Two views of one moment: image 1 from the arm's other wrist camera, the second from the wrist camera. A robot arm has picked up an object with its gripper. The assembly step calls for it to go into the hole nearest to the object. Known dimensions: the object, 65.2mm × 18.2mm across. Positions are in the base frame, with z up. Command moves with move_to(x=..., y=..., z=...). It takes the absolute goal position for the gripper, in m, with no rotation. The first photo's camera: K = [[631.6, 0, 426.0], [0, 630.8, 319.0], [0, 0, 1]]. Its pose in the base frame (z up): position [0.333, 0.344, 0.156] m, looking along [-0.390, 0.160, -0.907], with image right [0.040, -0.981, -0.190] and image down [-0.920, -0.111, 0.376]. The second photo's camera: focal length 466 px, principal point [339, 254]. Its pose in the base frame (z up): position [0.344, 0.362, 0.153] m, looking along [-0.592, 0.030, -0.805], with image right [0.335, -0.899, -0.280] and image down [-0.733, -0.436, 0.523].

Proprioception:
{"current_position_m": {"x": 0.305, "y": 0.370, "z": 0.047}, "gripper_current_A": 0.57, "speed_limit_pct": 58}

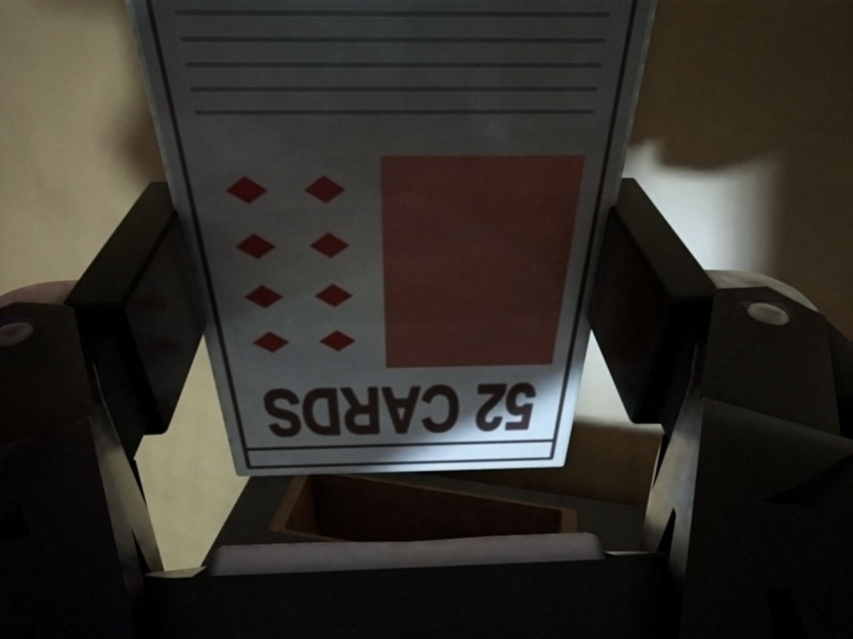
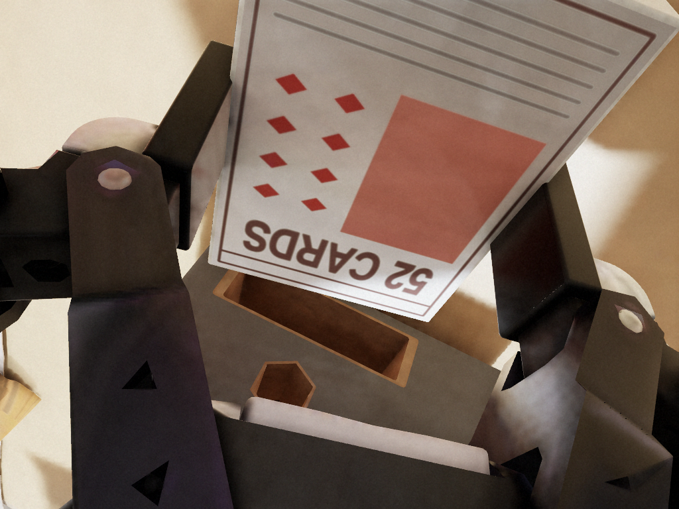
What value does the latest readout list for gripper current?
0.57 A
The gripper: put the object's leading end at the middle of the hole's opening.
move_to(x=0.275, y=0.366, z=0.035)
